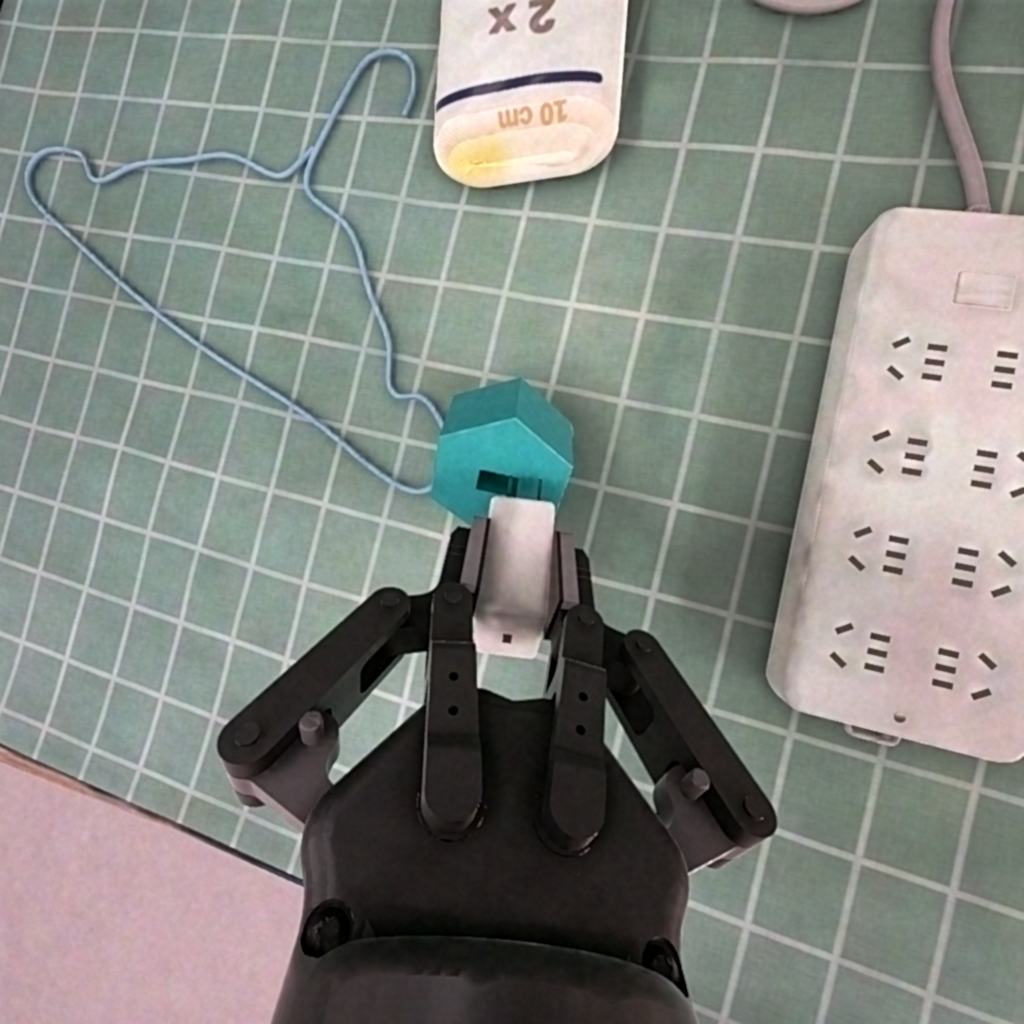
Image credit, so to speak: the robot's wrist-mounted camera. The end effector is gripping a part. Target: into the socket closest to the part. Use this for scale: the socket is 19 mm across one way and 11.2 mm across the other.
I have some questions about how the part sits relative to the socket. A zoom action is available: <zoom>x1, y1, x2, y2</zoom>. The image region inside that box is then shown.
<zoom>420, 430, 620, 630</zoom>
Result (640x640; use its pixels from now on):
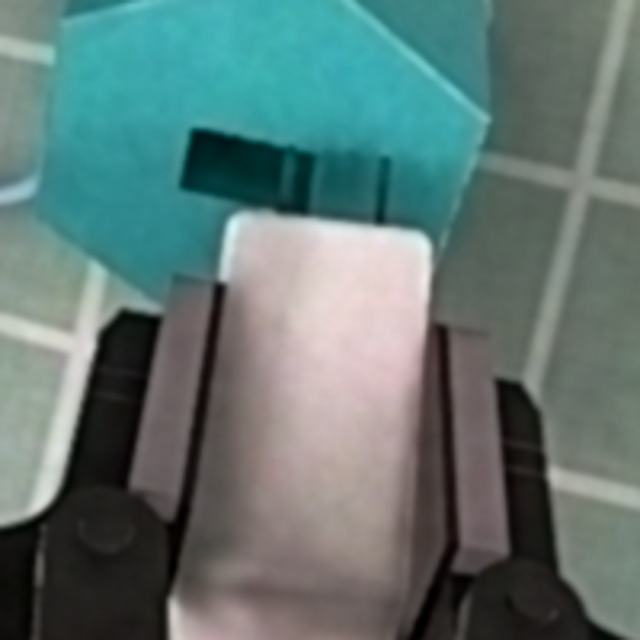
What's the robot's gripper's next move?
Tilt the part's back end 14° nearer to the camera, pivoting on its leading end. Twist it 8° clockwise, as seen from its back end. Shift the part 11.4 mm to the left and 4.8 mm further from the camera. Then slide it straight in.
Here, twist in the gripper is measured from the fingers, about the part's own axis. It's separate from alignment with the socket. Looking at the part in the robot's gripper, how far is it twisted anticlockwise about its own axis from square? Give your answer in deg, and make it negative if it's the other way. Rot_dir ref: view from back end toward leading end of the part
+7
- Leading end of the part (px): (337, 164)
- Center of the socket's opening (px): (251, 172)
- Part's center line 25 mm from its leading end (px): (319, 316)
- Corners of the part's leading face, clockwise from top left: (286, 142), (391, 155), (387, 184), (283, 173)
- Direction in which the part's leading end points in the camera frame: [0.10, -0.81, 0.58]
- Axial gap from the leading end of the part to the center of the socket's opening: 2.1 mm
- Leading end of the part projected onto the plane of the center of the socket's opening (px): (338, 154)
